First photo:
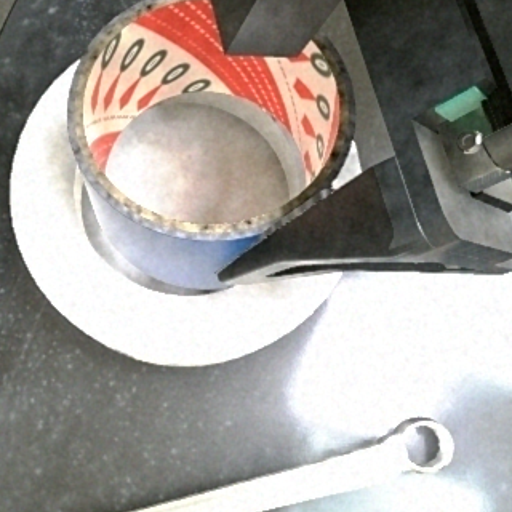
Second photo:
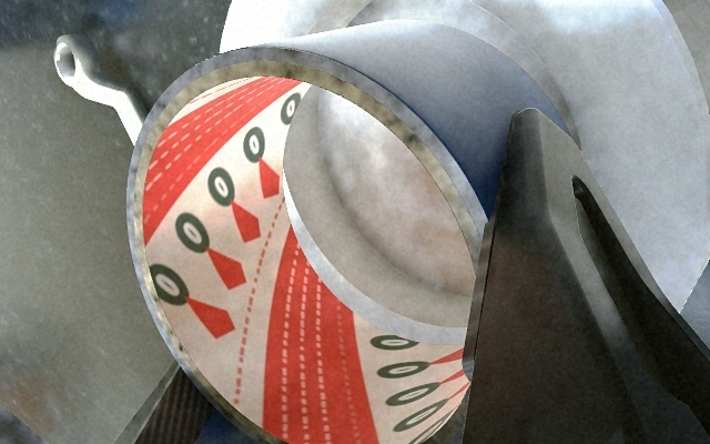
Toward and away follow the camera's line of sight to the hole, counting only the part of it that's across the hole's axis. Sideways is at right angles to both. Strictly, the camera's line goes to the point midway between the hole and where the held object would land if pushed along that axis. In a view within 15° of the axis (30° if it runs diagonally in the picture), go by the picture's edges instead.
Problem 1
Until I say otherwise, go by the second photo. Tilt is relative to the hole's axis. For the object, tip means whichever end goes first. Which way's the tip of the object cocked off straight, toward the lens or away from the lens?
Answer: Away
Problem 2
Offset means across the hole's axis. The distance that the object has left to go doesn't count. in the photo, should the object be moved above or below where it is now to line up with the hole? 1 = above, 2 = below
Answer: 1
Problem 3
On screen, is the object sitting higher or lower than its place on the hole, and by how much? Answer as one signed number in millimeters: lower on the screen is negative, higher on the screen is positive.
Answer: -6.5 mm
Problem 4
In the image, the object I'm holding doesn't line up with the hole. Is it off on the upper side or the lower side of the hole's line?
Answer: lower
